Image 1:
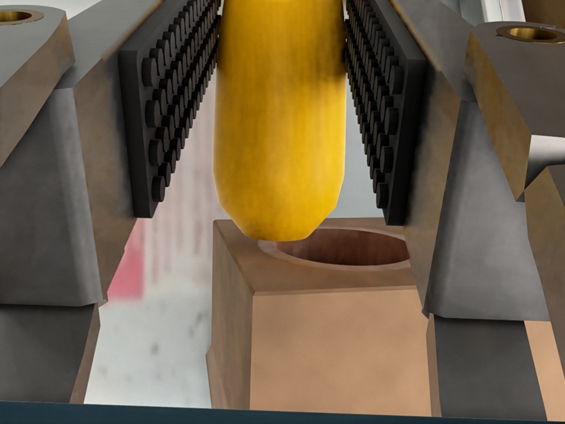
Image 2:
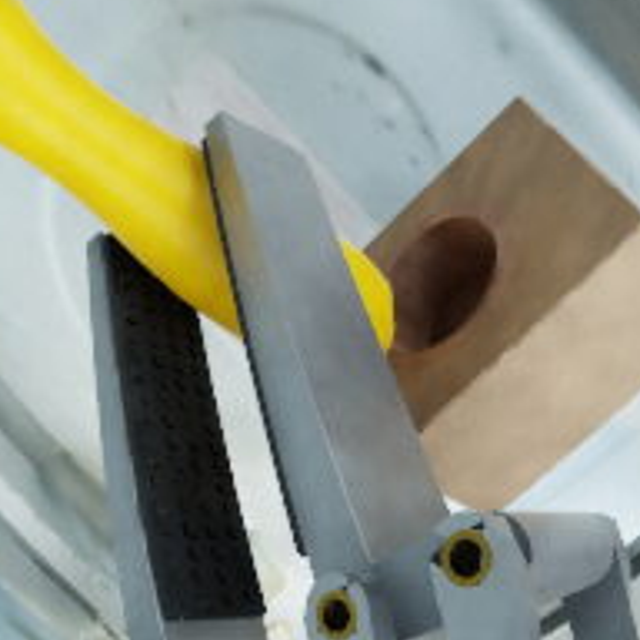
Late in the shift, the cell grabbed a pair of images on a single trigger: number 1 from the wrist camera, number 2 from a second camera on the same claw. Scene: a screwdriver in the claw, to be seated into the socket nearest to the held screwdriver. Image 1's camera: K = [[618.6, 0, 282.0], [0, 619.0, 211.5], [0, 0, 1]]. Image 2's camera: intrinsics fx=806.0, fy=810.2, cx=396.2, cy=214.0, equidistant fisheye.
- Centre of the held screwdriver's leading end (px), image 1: (276, 234)
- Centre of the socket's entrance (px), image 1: (344, 245)
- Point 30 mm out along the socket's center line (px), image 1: (352, 116)
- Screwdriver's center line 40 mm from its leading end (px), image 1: (280, 47)
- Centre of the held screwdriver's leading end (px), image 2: (369, 342)
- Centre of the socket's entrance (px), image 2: (433, 282)
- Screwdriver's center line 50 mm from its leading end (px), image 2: (180, 213)
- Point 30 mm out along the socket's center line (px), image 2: (335, 206)
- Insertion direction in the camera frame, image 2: [0.66, 0.53, 0.53]
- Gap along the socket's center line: 4.2 mm
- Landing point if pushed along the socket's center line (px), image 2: (383, 351)
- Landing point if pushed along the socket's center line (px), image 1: (276, 253)

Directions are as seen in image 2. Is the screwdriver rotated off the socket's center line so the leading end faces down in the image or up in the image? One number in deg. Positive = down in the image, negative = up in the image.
0

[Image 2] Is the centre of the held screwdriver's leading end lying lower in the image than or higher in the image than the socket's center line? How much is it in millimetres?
Lower, 18.4 mm

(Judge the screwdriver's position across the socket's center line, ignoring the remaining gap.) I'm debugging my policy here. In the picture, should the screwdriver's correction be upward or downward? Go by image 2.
Upward

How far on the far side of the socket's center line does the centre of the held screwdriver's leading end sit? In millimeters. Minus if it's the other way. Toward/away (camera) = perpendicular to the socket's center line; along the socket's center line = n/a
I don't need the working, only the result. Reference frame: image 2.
0.7

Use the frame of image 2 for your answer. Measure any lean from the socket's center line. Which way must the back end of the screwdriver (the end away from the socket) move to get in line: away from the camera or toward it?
Toward it
